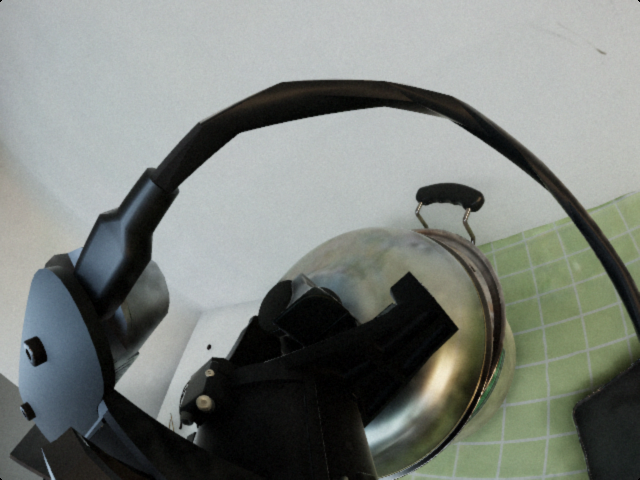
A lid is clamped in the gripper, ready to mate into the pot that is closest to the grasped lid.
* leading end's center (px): (349, 345)
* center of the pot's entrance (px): (377, 330)
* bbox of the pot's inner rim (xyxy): [294, 230, 501, 455]
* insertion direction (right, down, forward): [0.69, 0.57, 0.44]
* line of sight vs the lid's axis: 39°
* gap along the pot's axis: 32.5 mm
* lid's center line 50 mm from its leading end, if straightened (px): (302, 319)
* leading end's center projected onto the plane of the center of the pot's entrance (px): (372, 358)
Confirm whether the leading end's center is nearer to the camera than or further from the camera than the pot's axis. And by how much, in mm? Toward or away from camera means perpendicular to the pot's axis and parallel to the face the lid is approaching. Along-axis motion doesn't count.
nearer, 12.4 mm
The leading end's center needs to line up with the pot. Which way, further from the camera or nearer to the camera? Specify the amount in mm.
further, 12.4 mm
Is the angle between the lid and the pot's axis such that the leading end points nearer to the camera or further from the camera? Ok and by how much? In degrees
further, 7°
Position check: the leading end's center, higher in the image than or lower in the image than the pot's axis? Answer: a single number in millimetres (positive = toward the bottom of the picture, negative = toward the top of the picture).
23.3
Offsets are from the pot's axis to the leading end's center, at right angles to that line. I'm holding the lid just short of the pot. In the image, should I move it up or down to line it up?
up
